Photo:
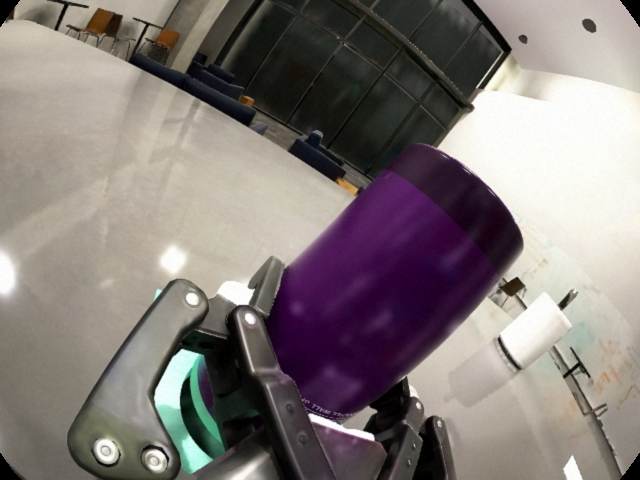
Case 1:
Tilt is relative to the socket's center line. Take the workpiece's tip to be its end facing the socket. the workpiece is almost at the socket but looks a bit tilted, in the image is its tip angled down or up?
its tip is angled down.
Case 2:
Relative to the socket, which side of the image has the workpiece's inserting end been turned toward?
Left
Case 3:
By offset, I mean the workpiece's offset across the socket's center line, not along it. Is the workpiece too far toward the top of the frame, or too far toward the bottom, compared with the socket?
Too far toward the top
